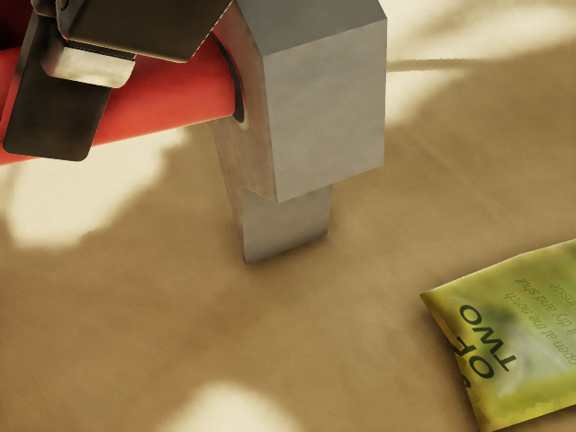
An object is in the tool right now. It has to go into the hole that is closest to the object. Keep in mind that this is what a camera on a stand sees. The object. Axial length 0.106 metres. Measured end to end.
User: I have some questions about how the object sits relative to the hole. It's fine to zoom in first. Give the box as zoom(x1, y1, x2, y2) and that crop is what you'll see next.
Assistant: zoom(80, 0, 290, 210)
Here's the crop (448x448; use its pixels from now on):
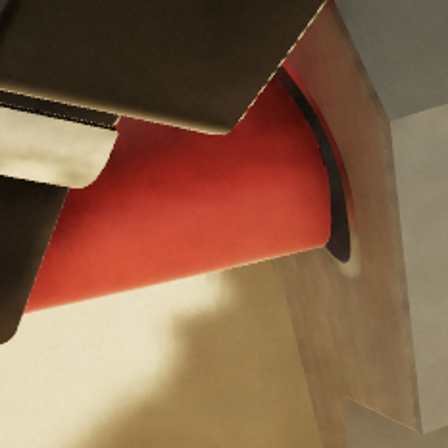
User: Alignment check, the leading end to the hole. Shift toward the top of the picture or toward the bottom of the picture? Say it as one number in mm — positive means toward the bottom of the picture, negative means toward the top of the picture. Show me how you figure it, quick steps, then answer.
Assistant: Leading end at [276, 133], hole at [283, 131]
Gap along the axis ≈ 1.1 mm
Pushed straight in, it lands at [284, 130]
Its miss has a component of 0.1 px toward the top of the picture
Scale that way ≈ 7.37 px/mm
Offset = 0.1 / 7.37 = 0.0 mm
Answer: 0.0
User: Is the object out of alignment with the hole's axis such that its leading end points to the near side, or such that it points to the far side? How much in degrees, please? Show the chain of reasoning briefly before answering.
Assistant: If it were straight, the object would be seen about 77° from end-on
It's seen about 73° from end-on
Its back end leans 77 - 73 = 4° to the near side, so its leading end points to the far side
Answer: Far side, 4°
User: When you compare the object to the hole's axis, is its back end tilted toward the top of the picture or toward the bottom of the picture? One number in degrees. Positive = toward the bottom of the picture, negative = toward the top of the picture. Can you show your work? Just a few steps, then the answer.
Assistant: Leading end at [276, 133]
20 mm back along its center line: [137, 163]
If it were straight, that would be at [139, 174]
The difference has a component of 11.6 px toward the top of the picture
At about 7.6 px/mm, that's 11.6 / 7.6 = 1.5 mm
Its back end leans asin(1.5 / 20) = 4° that way, so its leading end points toward the bottom of the picture
Answer: -4
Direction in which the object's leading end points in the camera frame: [0.90, -0.27, 0.33]
